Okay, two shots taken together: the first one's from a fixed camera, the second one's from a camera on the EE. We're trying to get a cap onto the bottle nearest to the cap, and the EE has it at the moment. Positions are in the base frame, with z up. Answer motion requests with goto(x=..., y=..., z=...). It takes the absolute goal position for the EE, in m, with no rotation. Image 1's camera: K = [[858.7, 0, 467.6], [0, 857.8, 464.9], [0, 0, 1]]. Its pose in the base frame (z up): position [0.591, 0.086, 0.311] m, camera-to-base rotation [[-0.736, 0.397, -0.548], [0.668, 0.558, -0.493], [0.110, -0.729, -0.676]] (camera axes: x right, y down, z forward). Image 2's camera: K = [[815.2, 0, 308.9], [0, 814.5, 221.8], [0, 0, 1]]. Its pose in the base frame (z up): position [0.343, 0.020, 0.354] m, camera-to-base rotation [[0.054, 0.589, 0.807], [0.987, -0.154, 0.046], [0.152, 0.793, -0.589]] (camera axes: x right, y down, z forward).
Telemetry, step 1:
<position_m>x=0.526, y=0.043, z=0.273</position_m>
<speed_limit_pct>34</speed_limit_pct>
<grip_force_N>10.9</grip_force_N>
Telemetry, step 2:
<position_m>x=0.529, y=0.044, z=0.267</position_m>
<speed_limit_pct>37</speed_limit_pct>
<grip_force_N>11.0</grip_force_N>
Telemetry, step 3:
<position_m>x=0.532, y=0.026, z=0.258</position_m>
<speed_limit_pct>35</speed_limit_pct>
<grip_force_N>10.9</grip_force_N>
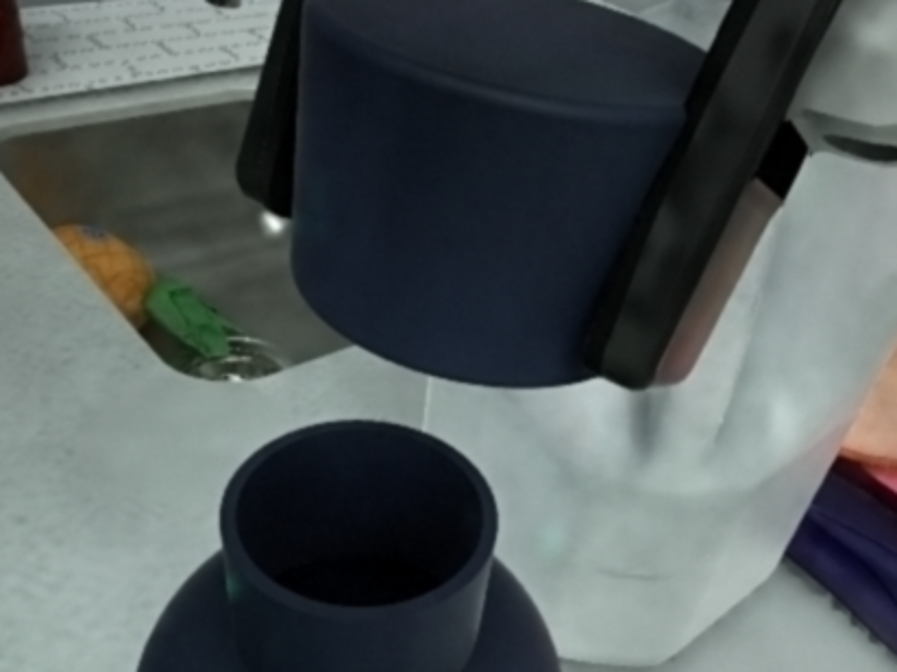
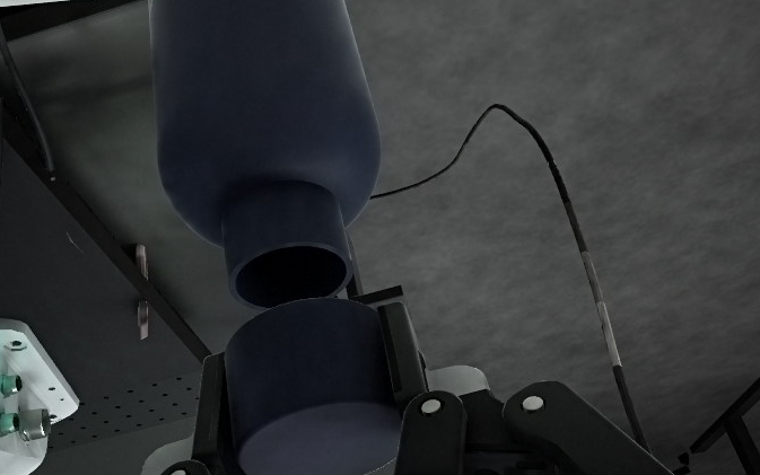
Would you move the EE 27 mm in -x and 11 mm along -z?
goto(x=0.505, y=0.026, z=0.247)

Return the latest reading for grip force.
10.9 N

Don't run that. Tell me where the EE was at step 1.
x=0.526, y=0.043, z=0.273

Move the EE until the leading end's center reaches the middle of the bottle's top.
goto(x=0.547, y=0.025, z=0.228)
